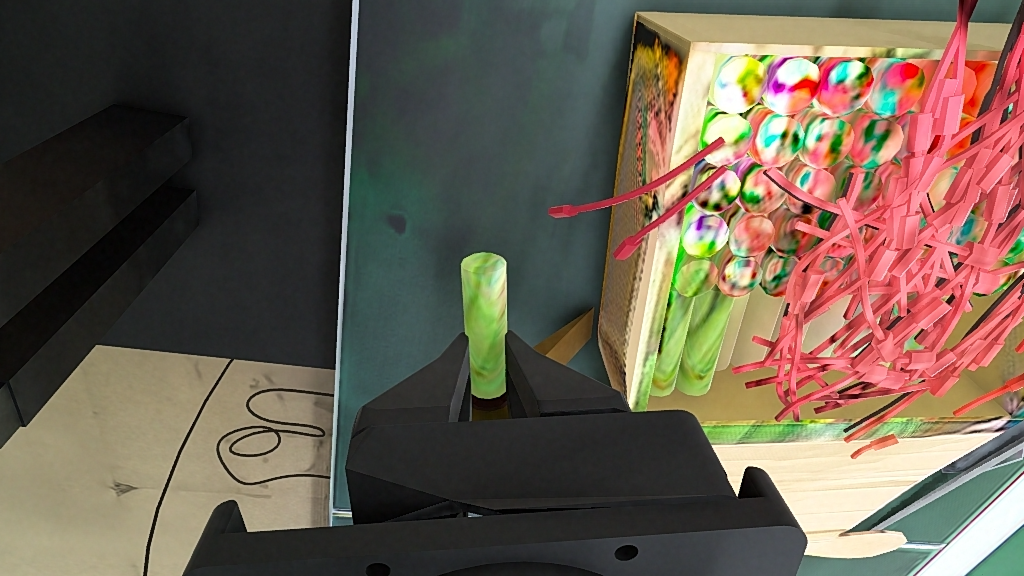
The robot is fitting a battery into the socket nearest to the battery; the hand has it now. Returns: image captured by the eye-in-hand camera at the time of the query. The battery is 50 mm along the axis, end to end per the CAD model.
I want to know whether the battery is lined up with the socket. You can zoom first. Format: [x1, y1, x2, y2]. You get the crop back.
[400, 270, 570, 440]
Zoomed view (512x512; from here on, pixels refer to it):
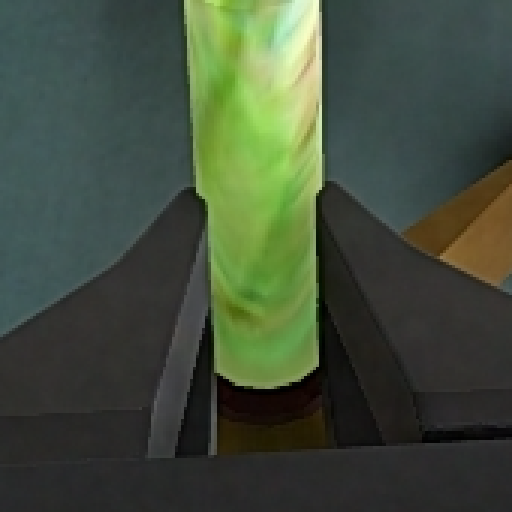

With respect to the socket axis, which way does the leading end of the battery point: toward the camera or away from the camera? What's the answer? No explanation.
Toward

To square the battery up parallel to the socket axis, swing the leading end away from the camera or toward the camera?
Away

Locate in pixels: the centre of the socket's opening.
[266, 368]

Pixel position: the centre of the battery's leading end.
[265, 356]

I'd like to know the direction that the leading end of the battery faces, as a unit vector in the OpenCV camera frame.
[0.01, 0.88, 0.48]

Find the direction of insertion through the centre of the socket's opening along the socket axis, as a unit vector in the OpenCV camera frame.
[-0.01, 0.83, 0.55]

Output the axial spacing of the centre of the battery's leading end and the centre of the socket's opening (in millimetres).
1.9

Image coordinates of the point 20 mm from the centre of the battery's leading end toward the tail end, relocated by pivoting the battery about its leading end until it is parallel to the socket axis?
[262, 222]

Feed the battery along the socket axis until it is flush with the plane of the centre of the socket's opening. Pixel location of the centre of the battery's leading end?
[266, 368]

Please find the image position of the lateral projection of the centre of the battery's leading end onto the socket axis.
[266, 356]
